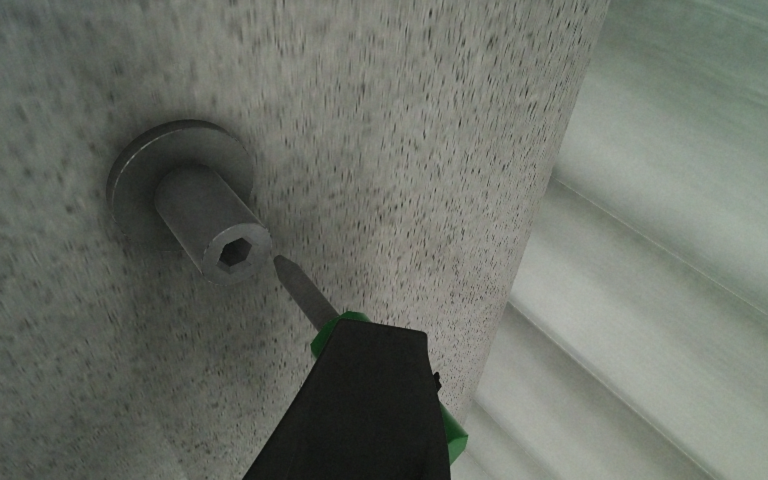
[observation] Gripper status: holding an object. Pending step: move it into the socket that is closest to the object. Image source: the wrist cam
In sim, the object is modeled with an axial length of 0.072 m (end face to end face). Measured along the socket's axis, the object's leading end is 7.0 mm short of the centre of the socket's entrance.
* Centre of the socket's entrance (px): (238, 255)
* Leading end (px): (277, 258)
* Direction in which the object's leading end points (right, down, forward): [-0.59, -0.59, 0.55]
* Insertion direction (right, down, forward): [-0.61, -0.57, 0.55]
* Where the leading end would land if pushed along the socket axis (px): (265, 244)
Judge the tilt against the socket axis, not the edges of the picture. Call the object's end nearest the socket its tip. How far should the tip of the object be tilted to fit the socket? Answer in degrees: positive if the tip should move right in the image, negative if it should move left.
-2°
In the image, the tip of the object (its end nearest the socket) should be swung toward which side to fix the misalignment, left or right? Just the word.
left
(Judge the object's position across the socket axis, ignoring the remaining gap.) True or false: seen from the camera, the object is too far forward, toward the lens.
False
